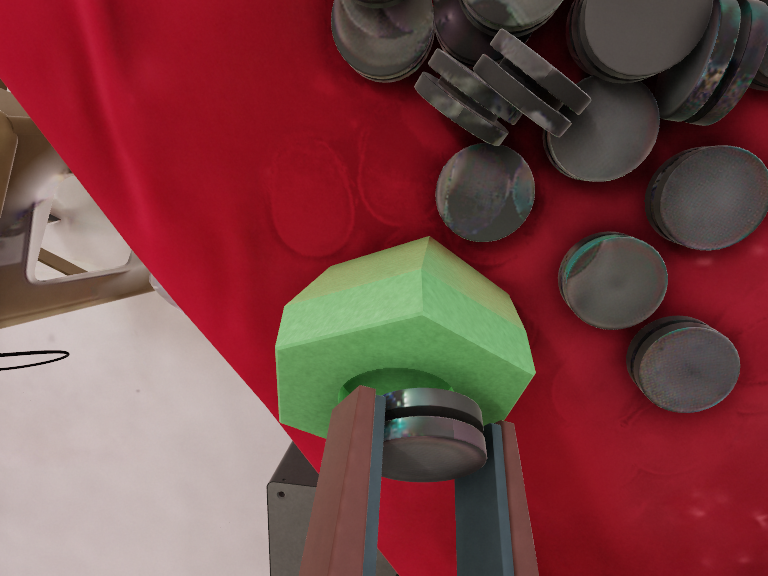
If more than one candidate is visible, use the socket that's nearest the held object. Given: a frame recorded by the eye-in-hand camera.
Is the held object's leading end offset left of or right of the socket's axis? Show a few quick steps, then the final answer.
Leading end at [421, 415], socket at [396, 401]
Gap along the axis ≈ 8.1 mm
Pushed straight in, it lands at [420, 390]
Its miss has a component of 24.0 px right
Scale that way ≈ 3.39 px/mm
Offset = 24.0 / 3.39 = 7.1 mm
Answer: right
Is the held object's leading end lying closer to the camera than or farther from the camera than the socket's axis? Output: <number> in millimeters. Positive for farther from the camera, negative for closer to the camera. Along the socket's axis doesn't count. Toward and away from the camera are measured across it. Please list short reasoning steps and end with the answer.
Leading end at [421, 415], socket at [396, 401]
Gap along the axis ≈ 8.1 mm
Pushed straight in, it lands at [420, 390]
Its miss has a component of 10.6 px closer to the camera
Scale that way ≈ 1.78 px/mm
Offset = 10.6 / 1.78 = 6.0 mm
Answer: -6.0
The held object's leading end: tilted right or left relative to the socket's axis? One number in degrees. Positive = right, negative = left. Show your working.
Leading end at [421, 415]
10 mm back along its center line: [422, 451]
If it were straight, that would be at [422, 450]
The difference has a component of 0.1 px right
At about 3.79 px/mm, that's 0.1 / 3.79 = 0.0 mm
Its back end leans asin(0.0 / 10) = 0° that way
Answer: 0
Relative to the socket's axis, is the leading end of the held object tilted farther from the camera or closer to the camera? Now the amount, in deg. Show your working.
If it were straight, the held object would be seen about 62° from end-on
It's seen about 65° from end-on
Its back end leans 65 - 62 = 3° farther from the camera, so its leading end points closer to the camera
Answer: 3 deg closer
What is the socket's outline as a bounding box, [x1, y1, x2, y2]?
[337, 367, 455, 429]
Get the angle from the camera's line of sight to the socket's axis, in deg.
60
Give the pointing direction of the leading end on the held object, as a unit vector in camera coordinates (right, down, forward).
[0.02, -0.76, 0.65]
